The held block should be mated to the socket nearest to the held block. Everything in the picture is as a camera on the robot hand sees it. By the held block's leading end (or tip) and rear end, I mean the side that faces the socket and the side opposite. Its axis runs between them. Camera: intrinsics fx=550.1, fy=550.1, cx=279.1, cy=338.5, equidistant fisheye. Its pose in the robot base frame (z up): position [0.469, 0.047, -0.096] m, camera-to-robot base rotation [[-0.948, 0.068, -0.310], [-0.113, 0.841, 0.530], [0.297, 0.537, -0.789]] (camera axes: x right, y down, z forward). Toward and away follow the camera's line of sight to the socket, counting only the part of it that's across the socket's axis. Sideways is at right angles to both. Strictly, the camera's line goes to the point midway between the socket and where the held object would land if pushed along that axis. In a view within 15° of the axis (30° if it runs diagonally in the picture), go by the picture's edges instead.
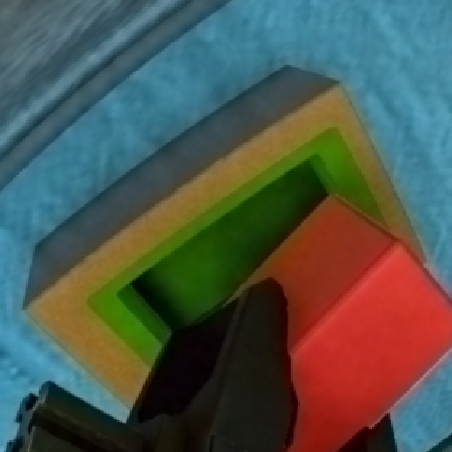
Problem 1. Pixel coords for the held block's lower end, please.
(279, 324)

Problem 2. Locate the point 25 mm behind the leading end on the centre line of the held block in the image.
(320, 385)

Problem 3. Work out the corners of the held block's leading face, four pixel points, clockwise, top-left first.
(331, 189), (404, 269), (237, 436), (148, 383)

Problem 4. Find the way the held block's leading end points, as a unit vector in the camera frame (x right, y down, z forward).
[-0.32, -0.50, 0.81]

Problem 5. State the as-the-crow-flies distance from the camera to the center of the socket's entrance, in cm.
14.0 cm

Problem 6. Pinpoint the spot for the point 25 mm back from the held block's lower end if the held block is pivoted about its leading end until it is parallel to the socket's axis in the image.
(317, 390)

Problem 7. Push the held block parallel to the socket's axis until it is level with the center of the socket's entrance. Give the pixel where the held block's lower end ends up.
(257, 286)

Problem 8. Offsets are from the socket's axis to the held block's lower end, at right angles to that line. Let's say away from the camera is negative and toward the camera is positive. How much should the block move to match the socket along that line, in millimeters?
+7.2 mm

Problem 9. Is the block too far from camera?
Yes

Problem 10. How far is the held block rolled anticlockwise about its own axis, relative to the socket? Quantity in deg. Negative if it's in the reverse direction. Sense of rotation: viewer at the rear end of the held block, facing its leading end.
12

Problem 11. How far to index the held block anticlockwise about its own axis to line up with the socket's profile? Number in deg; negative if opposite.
-12

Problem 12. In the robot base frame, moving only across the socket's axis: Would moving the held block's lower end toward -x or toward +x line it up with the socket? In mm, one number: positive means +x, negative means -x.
3.7

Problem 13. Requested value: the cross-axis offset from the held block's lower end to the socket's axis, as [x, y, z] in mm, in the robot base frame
[3.7, -6.2, 0.0]

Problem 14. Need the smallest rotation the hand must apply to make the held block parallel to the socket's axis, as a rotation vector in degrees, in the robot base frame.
[-3, 1, 0]

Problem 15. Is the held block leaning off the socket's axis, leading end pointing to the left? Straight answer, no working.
Yes

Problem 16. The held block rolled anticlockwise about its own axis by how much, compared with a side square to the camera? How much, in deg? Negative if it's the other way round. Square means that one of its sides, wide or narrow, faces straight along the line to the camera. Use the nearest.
14

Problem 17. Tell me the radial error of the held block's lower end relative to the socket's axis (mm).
7.2 mm
